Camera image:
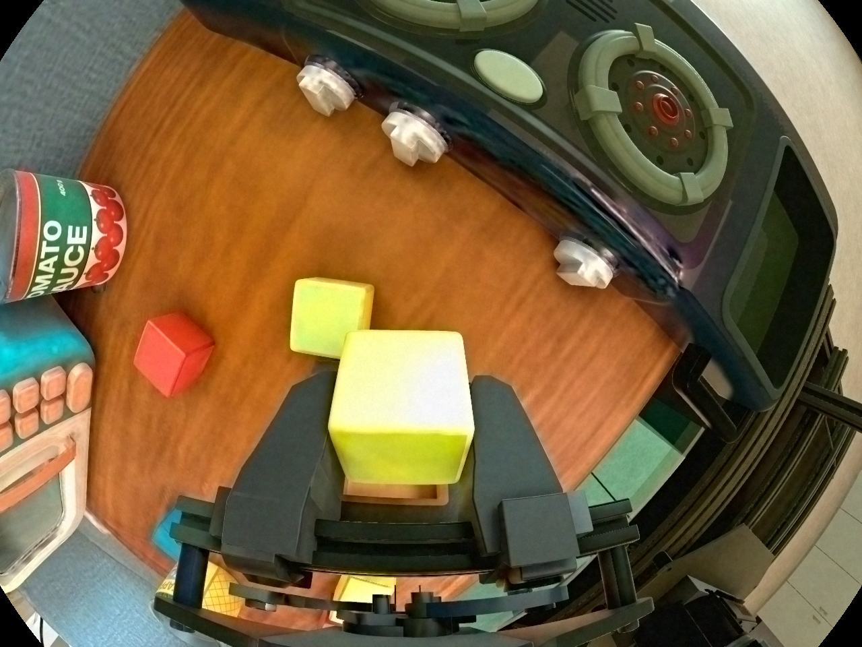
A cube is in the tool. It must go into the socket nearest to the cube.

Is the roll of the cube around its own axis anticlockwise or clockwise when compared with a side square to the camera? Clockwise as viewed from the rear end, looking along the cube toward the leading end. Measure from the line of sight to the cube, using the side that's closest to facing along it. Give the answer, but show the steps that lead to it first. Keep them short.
Across its leading end, its midline runs from (352, 437) to (455, 438)
Square to the camera, that would run from (352, 439) to (454, 436)
So it's rolled about 3° clockwise
Answer: clockwise

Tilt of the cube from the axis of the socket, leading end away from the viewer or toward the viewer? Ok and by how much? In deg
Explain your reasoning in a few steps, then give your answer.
Leading end at (403, 438)
20 mm back along its center line: (402, 398)
If it were straight, that would be at (402, 392)
The difference has a component of 5.7 px toward the viewer
At about 3.1 px/mm, that's 5.7 / 3.1 = 1.8 mm
Its rear end leans asin(1.8 / 20) = 5° that way, so its leading end points away from the viewer
Answer: away, 5°

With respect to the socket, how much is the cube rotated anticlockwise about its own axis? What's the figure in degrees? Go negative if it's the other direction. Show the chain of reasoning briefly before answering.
Across its leading end, its midline runs from (352, 437) to (455, 438)
Matched to the socket, that would run from (352, 436) to (455, 439)
So it's rolled about 1° anticlockwise
Answer: 1

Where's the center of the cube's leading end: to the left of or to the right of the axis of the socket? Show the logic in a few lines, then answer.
Leading end at (403, 438), socket at (390, 454)
Gap along the axis ≈ 18.1 mm
Pushed straight in, it lands at (404, 469)
Its miss has a component of 13.2 px to the right
Scale that way ≈ 3.04 px/mm
Offset = 13.2 / 3.04 = 4.3 mm
Answer: right

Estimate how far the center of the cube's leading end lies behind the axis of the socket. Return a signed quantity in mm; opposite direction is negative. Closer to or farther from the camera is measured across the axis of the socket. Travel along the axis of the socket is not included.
-6.2

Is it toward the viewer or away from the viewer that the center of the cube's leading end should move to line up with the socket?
away
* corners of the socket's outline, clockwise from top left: (348, 414), (438, 418), (440, 498), (334, 493)
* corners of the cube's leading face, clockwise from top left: (357, 396), (451, 397), (458, 485), (347, 484)
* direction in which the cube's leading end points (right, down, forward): [-0.04, 0.75, 0.67]
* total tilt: 5°
